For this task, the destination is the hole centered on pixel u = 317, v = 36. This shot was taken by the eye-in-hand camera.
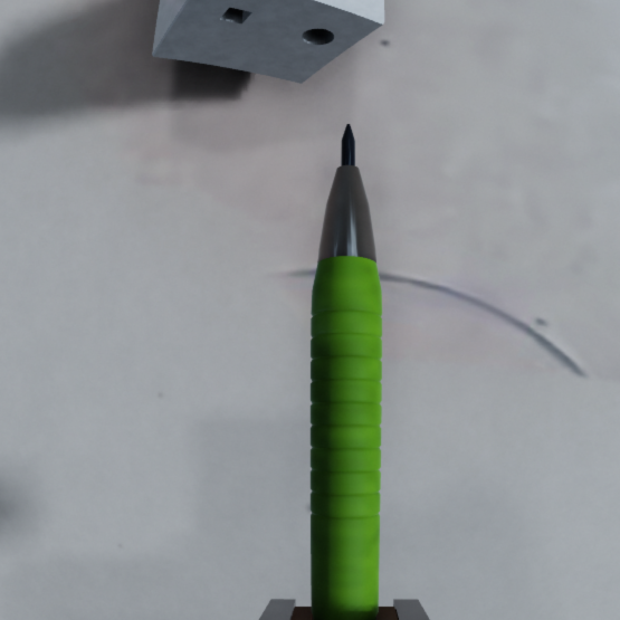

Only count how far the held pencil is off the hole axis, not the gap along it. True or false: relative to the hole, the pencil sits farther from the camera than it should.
False

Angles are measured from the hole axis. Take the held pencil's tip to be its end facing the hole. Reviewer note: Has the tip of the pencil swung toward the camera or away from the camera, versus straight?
The tip has swung 5° away from the camera.

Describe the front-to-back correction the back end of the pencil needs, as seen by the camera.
Leaning away from the camera

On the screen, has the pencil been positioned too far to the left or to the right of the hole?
It has been positioned too far to the right.

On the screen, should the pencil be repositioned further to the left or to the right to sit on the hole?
It should be repositioned further to the left.
